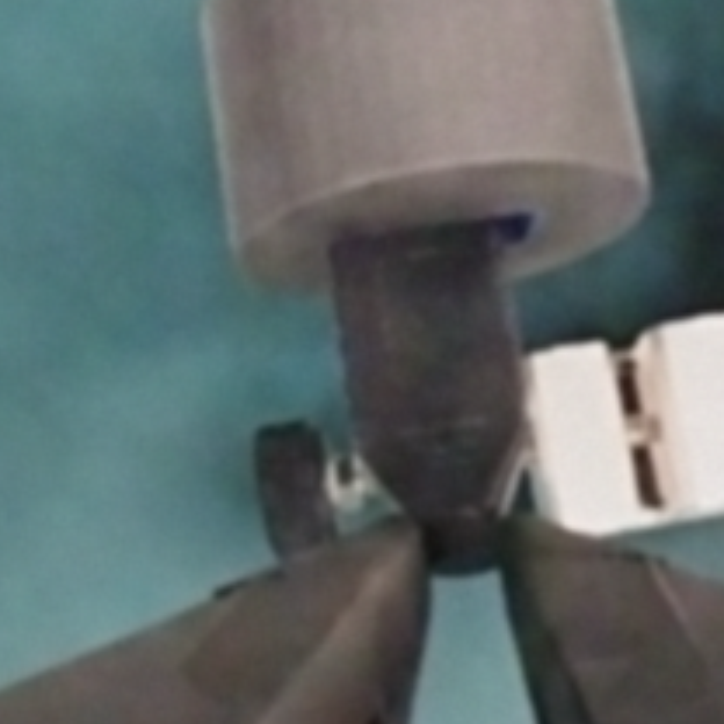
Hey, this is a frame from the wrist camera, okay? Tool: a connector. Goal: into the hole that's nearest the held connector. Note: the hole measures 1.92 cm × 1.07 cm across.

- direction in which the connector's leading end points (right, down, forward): [-0.16, -0.90, 0.41]
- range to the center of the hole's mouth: 15.5 cm
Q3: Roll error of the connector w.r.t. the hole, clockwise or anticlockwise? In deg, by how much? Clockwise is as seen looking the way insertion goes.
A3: anticlockwise, 2 degrees
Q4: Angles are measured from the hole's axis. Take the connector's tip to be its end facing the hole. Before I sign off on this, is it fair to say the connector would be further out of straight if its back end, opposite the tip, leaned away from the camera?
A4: No
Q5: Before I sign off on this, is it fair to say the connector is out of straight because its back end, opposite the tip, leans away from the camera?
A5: No
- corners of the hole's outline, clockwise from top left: [353, 235], [537, 210], [527, 242], [356, 266]
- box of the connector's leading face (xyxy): [323, 212, 494, 278]
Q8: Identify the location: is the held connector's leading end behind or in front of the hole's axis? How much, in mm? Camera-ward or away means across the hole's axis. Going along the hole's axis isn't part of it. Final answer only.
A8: in front, 3.9 mm
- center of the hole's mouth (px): [444, 239]
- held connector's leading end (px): [411, 246]
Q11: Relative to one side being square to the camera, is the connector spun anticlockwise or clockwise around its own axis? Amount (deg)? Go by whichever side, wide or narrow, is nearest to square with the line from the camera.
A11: clockwise, 2 degrees
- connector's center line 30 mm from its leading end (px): [456, 520]
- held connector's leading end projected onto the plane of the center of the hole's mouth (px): [409, 233]
